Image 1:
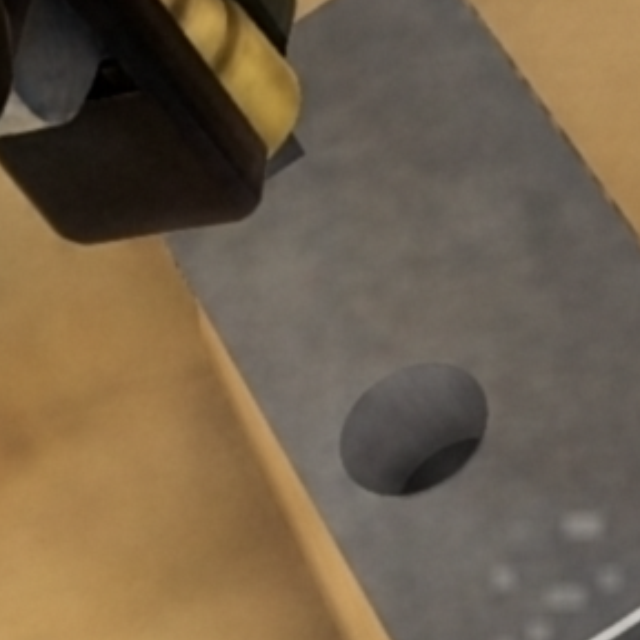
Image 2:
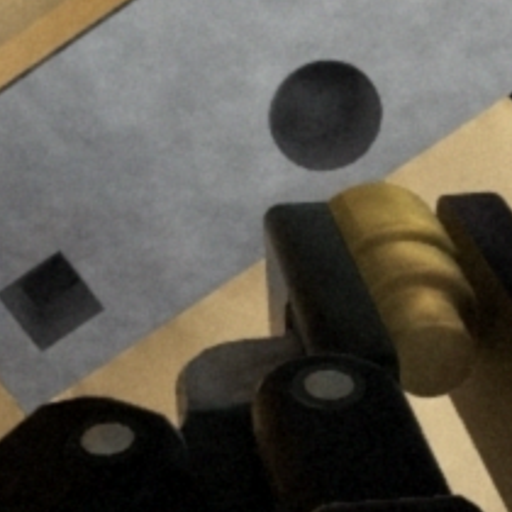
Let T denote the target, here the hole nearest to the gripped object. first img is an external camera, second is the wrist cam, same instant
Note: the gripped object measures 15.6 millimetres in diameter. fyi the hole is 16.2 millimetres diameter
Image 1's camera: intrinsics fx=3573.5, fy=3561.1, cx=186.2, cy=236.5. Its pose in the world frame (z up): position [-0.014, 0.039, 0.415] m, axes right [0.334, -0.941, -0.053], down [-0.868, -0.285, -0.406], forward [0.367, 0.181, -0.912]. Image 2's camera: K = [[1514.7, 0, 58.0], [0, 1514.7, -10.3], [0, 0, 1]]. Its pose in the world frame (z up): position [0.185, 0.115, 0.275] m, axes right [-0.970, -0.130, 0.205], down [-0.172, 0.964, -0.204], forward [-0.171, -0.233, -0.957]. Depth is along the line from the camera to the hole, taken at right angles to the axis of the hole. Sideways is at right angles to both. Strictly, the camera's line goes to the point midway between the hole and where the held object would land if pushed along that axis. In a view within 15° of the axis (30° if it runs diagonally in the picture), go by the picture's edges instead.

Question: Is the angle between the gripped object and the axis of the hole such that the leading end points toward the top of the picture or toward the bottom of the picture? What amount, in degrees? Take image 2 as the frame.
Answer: Up, 4°
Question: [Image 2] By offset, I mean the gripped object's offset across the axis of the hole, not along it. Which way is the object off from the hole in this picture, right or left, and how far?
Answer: Left, 4.7 mm
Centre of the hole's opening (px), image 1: (413, 428)
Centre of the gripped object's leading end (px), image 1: (228, 124)
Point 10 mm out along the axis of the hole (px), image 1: (374, 375)
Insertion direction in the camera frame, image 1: [0.43, 0.57, 0.70]
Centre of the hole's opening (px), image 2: (325, 116)
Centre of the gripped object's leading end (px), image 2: (370, 245)
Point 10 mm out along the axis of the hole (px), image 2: (341, 139)
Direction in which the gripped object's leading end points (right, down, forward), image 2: [-0.04, -0.29, 0.96]
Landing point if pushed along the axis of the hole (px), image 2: (292, 116)
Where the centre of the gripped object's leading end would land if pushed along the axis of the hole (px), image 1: (420, 389)
